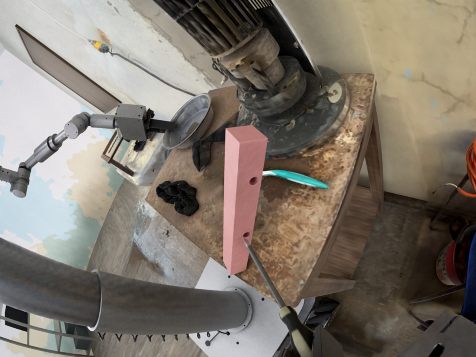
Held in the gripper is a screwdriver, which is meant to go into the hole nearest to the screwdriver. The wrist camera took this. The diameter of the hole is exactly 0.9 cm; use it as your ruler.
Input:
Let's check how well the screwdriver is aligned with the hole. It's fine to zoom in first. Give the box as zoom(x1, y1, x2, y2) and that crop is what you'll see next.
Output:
zoom(220, 180, 320, 280)
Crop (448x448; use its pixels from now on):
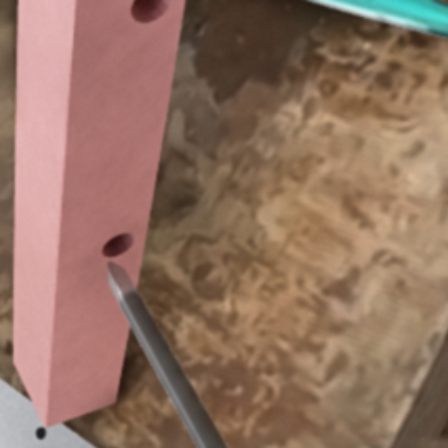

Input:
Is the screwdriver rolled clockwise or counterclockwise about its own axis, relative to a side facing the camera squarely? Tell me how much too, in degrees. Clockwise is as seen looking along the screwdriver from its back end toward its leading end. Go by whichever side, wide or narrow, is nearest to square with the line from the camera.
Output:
Unclear from this view: somewhere between 28° clockwise and 7° counterclockwise. A closer look or another angle would help.

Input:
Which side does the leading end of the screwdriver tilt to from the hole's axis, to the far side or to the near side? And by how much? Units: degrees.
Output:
far side, 13°

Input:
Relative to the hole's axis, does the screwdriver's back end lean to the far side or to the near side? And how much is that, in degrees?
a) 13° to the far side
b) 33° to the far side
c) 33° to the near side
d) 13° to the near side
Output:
d

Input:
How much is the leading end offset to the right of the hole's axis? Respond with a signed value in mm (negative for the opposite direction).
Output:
-4.1

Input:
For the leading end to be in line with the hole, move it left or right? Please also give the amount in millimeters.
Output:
right, 4.1 mm

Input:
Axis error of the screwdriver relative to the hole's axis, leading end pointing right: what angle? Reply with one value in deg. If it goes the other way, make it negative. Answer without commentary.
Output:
1

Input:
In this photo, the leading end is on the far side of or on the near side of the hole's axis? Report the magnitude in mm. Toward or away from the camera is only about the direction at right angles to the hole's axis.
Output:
near side, 5.4 mm

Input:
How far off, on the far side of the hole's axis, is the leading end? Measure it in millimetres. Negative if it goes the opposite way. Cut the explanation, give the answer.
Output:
-5.4

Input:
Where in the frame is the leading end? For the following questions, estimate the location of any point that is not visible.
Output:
(109, 262)

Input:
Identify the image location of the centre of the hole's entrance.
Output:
(118, 245)

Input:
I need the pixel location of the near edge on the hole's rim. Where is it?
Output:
(113, 237)

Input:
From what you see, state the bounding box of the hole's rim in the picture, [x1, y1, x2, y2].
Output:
[101, 233, 134, 257]

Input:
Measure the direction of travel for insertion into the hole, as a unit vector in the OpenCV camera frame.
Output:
[-0.41, -0.57, 0.71]

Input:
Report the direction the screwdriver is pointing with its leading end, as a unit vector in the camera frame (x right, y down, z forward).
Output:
[-0.32, -0.42, 0.85]

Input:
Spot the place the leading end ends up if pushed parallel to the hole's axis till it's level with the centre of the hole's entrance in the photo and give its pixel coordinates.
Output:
(98, 243)

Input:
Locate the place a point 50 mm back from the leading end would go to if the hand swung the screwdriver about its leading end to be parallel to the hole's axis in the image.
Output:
(209, 431)
